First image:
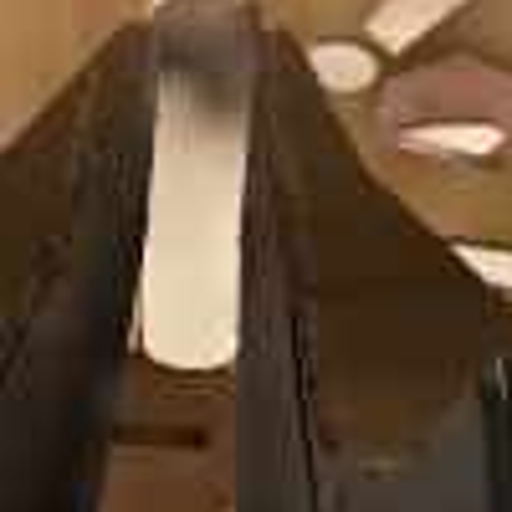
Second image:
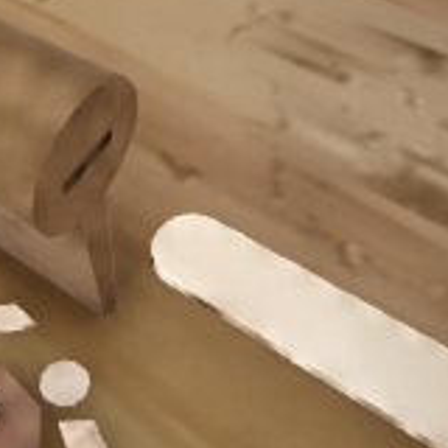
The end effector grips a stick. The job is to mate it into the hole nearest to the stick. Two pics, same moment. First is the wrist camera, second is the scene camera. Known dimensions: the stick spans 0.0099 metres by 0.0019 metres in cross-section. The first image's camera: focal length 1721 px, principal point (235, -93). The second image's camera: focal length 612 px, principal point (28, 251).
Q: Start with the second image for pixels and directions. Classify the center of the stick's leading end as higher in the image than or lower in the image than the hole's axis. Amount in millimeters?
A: Lower, 3.4 mm
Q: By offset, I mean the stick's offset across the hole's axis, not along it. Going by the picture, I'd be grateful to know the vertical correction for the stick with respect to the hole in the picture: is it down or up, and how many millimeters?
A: Up, 3.4 mm
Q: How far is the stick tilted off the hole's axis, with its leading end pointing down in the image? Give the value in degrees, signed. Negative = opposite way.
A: -1
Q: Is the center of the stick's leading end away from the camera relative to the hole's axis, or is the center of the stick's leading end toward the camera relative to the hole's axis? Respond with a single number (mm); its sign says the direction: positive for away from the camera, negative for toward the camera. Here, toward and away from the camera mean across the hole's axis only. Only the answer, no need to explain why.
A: +0.9
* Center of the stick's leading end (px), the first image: (188, 361)
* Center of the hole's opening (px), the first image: (160, 436)
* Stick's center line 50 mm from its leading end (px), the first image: (204, 62)
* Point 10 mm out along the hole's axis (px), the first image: (160, 391)
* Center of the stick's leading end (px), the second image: (158, 232)
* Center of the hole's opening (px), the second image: (88, 161)
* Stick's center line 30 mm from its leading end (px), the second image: (398, 374)
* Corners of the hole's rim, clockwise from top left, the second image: (111, 127), (112, 139), (64, 196), (62, 185)
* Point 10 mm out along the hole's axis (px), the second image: (152, 197)
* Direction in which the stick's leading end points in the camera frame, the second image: [-0.76, -0.51, 0.41]
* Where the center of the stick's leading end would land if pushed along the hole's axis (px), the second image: (77, 185)
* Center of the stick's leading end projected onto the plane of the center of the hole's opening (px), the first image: (186, 419)
